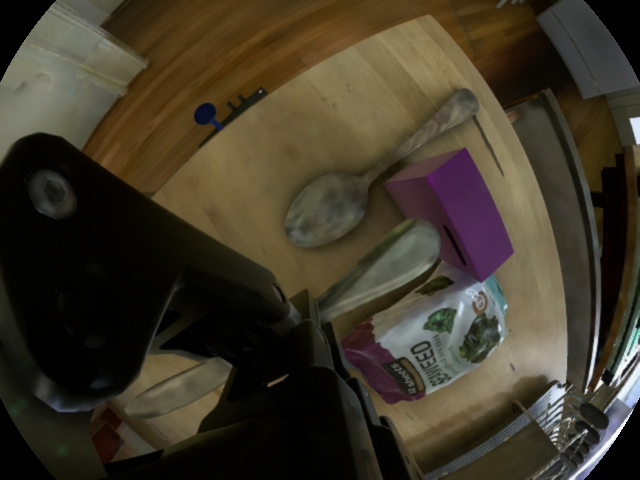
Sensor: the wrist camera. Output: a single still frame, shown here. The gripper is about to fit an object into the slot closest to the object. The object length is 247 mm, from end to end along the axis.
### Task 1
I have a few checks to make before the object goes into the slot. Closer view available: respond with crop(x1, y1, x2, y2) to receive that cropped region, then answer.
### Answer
crop(330, 110, 580, 360)
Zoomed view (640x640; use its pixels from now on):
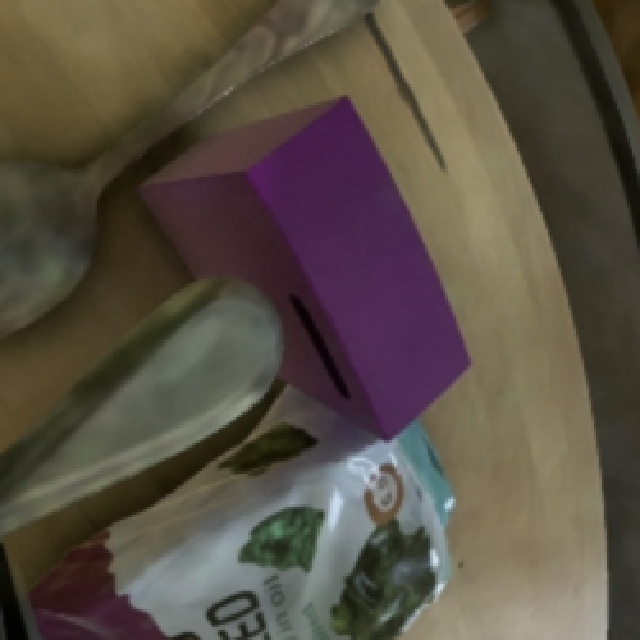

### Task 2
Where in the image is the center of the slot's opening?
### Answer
(321, 348)

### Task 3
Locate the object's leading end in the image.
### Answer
(273, 308)

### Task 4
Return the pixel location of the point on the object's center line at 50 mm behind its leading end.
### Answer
(51, 469)

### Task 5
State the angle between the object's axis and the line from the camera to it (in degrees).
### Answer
68 degrees

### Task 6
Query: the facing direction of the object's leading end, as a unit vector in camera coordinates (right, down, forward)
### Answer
[0.82, -0.57, -0.03]

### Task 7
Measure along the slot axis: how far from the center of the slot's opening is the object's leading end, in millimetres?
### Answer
6.4 mm

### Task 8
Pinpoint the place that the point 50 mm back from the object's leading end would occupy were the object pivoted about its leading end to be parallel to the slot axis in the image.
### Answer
(54, 469)

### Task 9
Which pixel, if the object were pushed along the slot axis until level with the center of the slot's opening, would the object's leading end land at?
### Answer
(298, 287)

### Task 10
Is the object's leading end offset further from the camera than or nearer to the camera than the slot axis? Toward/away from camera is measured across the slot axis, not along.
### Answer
Nearer

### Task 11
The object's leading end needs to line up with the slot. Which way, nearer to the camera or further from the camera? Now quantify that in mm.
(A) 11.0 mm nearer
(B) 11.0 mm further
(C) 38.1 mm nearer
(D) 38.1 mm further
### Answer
B

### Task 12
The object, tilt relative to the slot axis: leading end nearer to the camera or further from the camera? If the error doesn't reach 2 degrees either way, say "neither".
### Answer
Further

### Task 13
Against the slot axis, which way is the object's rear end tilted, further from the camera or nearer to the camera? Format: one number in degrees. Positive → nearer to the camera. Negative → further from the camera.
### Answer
5

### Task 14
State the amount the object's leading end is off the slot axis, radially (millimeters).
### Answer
16.2 mm
